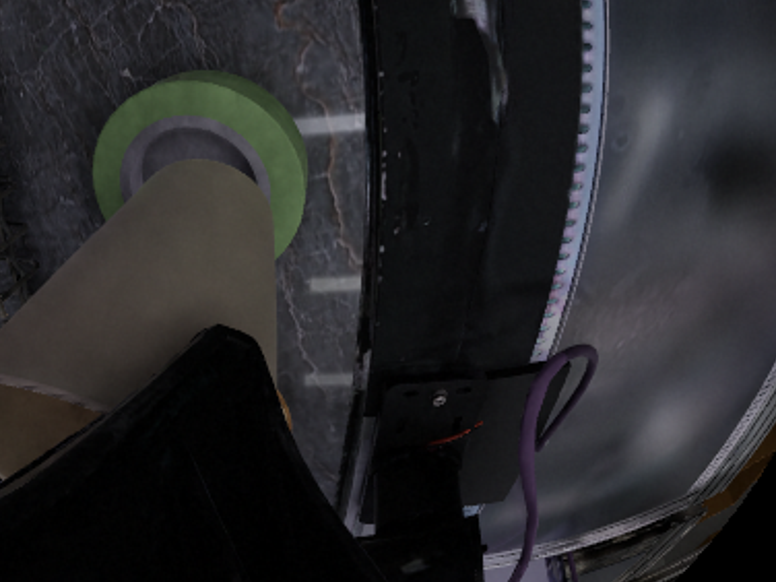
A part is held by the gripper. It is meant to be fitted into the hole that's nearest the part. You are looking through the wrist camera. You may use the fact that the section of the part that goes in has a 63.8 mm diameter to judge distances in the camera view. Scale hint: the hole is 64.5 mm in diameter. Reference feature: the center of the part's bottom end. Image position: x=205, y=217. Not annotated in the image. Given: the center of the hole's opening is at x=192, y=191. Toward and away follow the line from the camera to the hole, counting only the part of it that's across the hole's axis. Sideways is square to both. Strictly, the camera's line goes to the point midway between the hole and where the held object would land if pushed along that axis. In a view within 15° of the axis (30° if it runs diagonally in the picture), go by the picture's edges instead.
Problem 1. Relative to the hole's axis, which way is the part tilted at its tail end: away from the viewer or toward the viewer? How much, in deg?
5 degrees away

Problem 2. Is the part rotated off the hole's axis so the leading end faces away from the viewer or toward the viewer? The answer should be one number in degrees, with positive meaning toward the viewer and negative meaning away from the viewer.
5

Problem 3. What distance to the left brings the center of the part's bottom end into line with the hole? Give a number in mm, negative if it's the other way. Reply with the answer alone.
12

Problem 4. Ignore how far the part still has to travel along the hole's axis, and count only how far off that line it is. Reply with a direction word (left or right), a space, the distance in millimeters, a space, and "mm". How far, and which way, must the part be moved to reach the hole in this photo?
left 12 mm

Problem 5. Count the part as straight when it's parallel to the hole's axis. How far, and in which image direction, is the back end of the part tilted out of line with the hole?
5° to the right

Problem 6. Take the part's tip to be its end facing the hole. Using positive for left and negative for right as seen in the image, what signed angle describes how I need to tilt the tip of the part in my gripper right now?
-5°
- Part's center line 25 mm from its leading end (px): x=192, y=251
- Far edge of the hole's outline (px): x=163, y=237
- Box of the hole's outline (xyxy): [130, 127, 258, 249]
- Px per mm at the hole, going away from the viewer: 1.8
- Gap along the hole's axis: 18 mm
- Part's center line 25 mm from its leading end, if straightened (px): x=189, y=244
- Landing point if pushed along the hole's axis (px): x=215, y=200
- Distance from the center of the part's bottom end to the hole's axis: 12 mm
